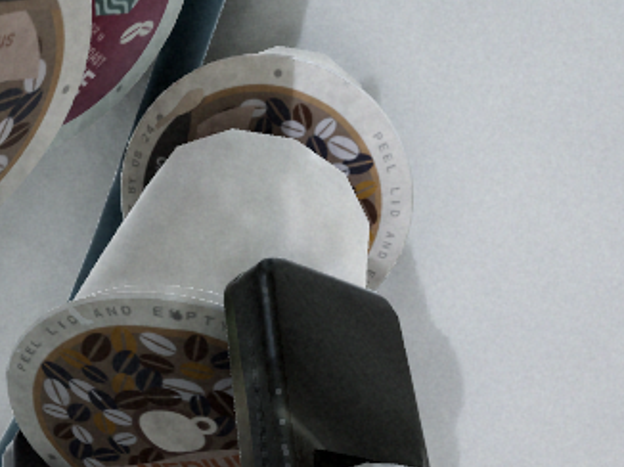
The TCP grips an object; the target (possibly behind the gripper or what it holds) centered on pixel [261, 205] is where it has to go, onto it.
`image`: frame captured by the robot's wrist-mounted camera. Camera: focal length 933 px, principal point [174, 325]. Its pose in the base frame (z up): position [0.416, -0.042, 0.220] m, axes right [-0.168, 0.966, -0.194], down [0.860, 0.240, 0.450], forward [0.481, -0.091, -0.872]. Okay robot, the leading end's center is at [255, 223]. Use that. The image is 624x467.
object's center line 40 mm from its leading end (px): [194, 408]
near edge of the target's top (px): [309, 62]
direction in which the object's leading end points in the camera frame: [0.26, -0.70, 0.67]
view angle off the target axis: 21 deg
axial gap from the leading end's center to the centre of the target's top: 0.0085 m
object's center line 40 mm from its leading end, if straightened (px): [217, 335]
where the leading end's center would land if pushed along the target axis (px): [261, 205]
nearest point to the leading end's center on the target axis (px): [255, 223]
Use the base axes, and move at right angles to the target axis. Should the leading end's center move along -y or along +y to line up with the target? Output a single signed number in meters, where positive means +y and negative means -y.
0.0001
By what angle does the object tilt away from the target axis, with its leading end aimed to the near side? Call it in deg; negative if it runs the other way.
19
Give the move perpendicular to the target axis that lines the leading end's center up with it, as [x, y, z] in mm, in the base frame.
[0.0, 0.1, 0.0]
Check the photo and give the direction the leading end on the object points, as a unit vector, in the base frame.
[-0.32, 0.03, -0.95]
